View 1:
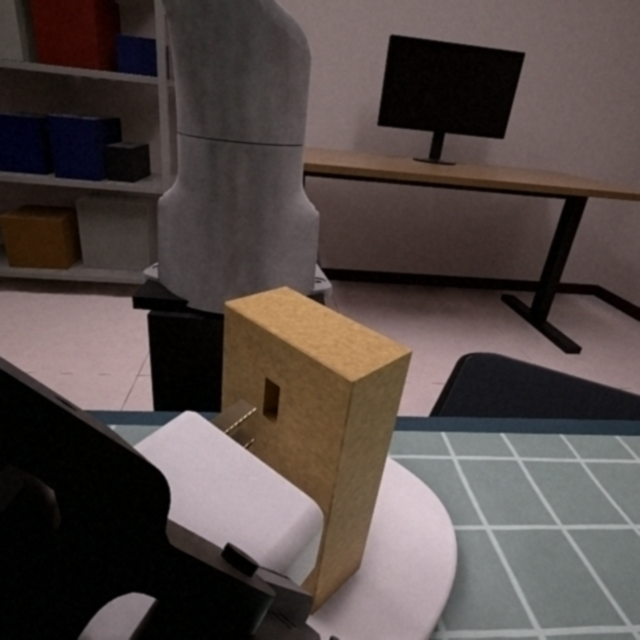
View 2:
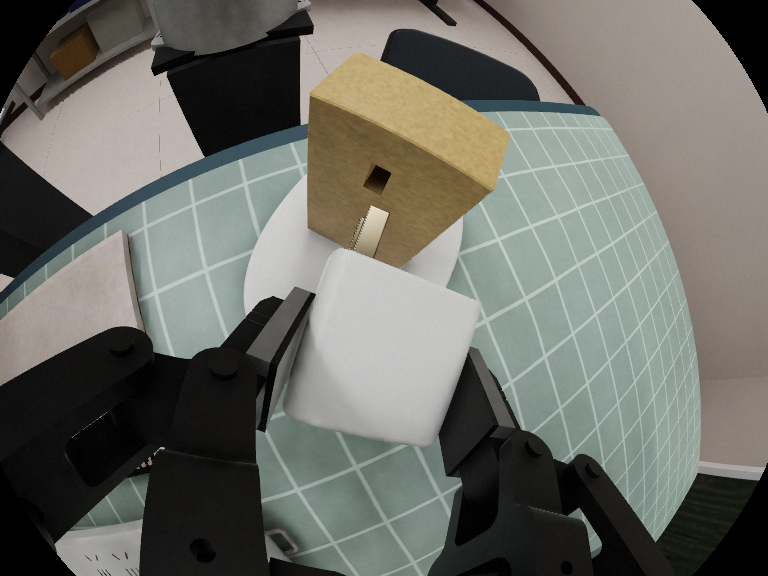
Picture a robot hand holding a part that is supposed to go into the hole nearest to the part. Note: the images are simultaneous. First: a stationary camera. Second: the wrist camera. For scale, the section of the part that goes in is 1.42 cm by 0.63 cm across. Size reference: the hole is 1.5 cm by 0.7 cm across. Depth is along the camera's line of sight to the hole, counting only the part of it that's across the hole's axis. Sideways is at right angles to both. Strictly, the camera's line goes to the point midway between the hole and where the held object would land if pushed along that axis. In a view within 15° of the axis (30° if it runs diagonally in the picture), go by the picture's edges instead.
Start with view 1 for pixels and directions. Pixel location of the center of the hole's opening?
(271, 401)

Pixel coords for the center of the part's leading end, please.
(248, 420)

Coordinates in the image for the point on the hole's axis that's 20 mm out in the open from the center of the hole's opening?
(218, 426)

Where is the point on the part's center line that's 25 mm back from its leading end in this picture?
(178, 475)

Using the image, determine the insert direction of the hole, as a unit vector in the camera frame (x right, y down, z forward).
[0.69, -0.24, 0.68]

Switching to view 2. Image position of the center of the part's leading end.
(374, 214)

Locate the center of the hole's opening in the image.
(376, 180)

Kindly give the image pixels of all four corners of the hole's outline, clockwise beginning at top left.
(371, 162), (391, 173), (380, 195), (362, 186)

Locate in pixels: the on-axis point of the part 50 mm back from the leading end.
(318, 375)

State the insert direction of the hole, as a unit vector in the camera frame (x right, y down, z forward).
[0.42, -0.87, 0.27]

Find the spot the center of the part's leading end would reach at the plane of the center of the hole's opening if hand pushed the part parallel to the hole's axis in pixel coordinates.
(392, 183)

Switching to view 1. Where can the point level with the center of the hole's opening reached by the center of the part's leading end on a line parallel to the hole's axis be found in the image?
(282, 403)

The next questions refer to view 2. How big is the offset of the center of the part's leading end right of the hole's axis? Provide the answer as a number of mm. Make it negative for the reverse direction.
5

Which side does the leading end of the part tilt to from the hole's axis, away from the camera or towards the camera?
towards

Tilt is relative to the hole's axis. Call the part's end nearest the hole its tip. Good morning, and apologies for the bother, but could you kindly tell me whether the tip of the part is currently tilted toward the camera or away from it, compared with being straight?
Toward

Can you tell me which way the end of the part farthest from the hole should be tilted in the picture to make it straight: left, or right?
Left

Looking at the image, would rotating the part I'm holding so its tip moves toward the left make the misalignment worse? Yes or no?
Yes

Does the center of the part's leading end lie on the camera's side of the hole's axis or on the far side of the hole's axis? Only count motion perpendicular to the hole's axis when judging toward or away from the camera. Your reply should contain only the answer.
camera's side

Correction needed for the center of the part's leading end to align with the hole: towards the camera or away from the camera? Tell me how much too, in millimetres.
away, 3 mm

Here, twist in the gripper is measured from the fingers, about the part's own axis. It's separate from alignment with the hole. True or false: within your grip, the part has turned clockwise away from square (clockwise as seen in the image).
True

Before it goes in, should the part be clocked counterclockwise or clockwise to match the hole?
counterclockwise

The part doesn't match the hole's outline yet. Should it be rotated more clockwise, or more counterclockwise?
It should be rotated more counterclockwise.
